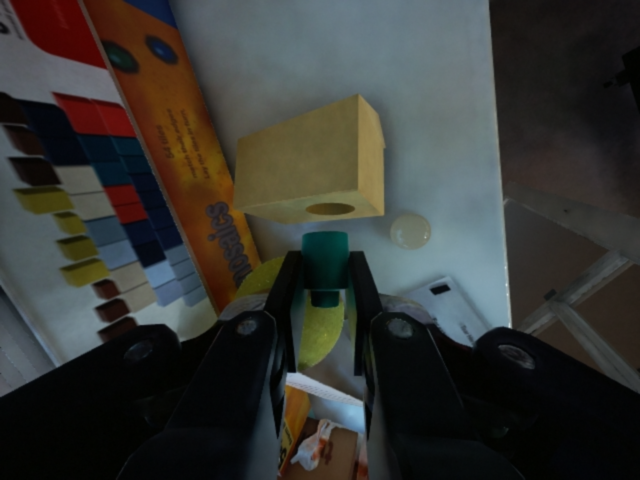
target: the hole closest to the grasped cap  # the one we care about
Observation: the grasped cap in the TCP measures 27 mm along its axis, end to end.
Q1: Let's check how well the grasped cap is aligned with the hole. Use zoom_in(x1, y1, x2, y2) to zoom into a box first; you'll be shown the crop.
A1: zoom_in(240, 180, 430, 370)
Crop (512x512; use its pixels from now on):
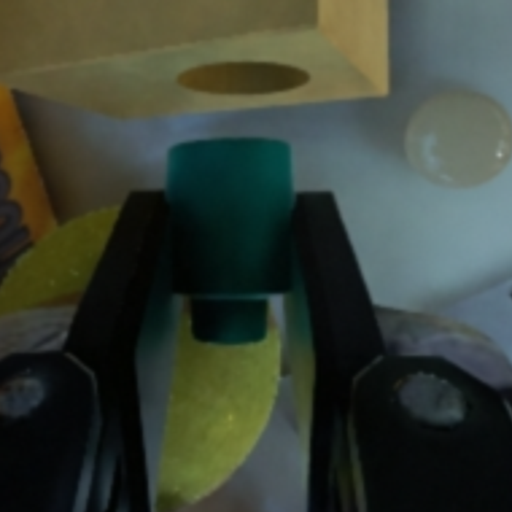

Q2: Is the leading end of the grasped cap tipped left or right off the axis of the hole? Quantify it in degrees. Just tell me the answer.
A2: 1° left

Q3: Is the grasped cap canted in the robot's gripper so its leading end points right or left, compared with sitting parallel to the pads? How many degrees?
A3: 0°

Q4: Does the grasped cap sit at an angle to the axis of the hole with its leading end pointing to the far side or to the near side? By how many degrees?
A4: 0°

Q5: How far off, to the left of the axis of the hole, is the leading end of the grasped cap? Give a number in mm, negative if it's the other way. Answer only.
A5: 1.8

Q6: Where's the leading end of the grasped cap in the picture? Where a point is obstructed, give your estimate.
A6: [228, 145]

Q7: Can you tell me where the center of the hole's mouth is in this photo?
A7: [242, 79]

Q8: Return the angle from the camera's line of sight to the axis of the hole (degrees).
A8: 75

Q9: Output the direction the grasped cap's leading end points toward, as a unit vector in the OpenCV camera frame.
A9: [0.00, -0.99, 0.12]

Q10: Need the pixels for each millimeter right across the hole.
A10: 6.7

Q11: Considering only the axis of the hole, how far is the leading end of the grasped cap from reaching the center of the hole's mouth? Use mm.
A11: 10.3 mm

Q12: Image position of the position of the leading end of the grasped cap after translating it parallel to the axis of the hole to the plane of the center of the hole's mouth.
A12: [230, 76]

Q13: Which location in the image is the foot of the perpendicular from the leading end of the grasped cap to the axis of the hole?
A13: [240, 147]
